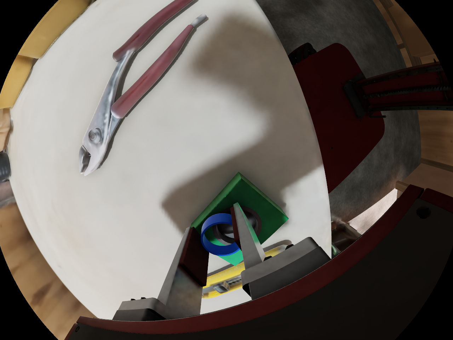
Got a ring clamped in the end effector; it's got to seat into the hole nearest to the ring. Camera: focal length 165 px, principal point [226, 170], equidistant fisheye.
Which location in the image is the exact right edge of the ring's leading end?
[243, 229]
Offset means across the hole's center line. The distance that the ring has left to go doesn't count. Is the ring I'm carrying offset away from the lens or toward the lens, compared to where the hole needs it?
It's offset toward the lens.
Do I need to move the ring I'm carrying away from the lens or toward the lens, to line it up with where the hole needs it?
I need to move it away from the lens.
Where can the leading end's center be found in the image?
[222, 231]
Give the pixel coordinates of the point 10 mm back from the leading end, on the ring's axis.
[222, 238]
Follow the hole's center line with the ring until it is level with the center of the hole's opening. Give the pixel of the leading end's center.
[222, 225]
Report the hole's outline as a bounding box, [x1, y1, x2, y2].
[216, 209, 257, 244]
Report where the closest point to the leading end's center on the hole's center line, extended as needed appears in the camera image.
[238, 233]
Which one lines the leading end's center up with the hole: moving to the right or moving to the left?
right
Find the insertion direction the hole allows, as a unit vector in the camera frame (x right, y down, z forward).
[-0.02, -0.22, 0.98]
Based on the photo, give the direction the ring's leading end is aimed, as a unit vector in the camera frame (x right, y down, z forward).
[-0.03, -0.21, 0.98]
